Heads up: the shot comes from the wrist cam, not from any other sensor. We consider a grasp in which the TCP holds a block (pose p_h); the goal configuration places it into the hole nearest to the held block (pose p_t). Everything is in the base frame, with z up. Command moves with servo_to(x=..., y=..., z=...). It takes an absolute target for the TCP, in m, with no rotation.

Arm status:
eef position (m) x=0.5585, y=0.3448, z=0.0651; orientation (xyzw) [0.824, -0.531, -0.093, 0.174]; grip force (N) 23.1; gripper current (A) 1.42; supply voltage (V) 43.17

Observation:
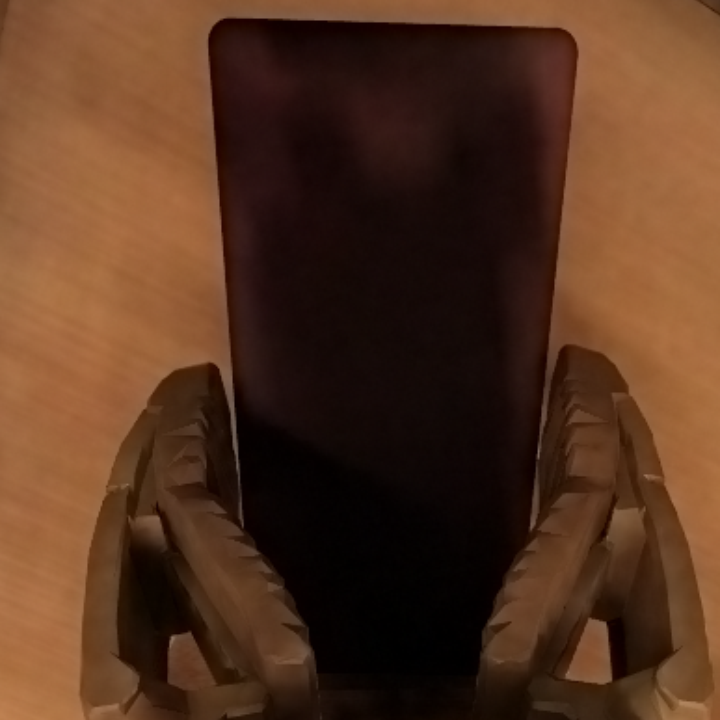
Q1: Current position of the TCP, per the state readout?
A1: x=0.5585, y=0.3448, z=0.0651
